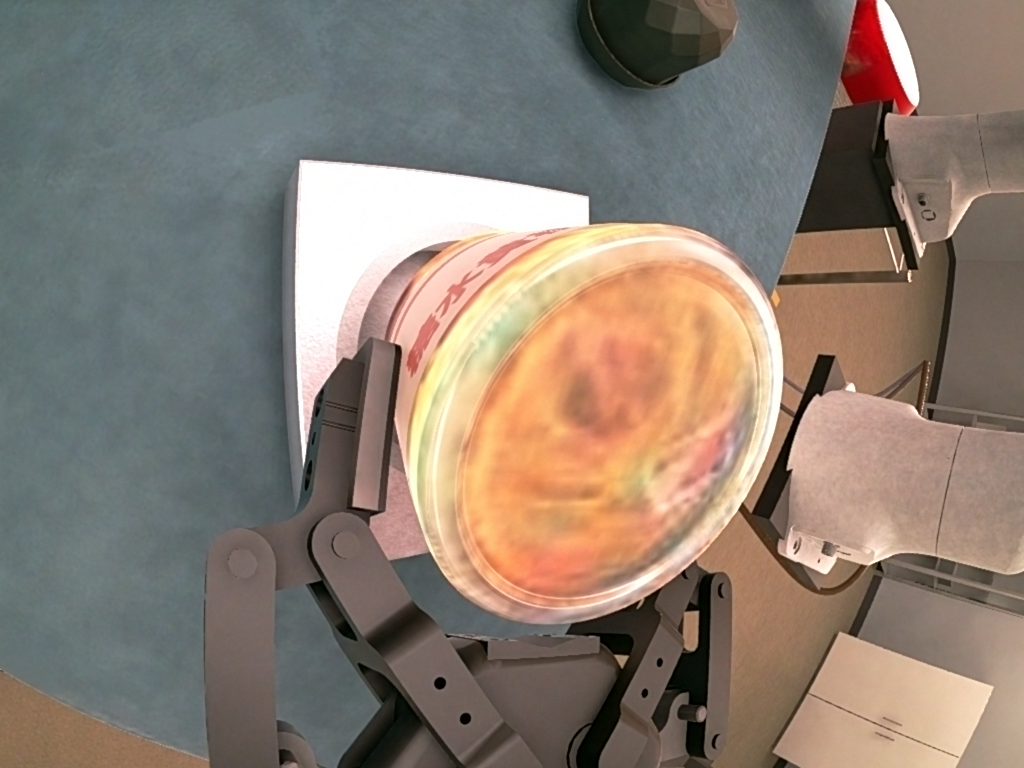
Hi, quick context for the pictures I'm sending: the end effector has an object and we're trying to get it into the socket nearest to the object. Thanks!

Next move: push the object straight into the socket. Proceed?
No. Tilt the object's rear end 14 deg up in the image and 5 deg farther from the camera, pivoting on its leading end. Move the object 7.3 mm farther from the camera. Then slide it straight in.
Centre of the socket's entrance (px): [468, 354]
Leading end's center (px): [503, 353]
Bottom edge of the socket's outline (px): [457, 466]
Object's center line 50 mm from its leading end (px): [593, 419]
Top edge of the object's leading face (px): [530, 233]
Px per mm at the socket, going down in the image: 2.7
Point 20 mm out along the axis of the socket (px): [495, 357]
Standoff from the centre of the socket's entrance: 36.8 mm
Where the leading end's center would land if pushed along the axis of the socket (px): [450, 348]
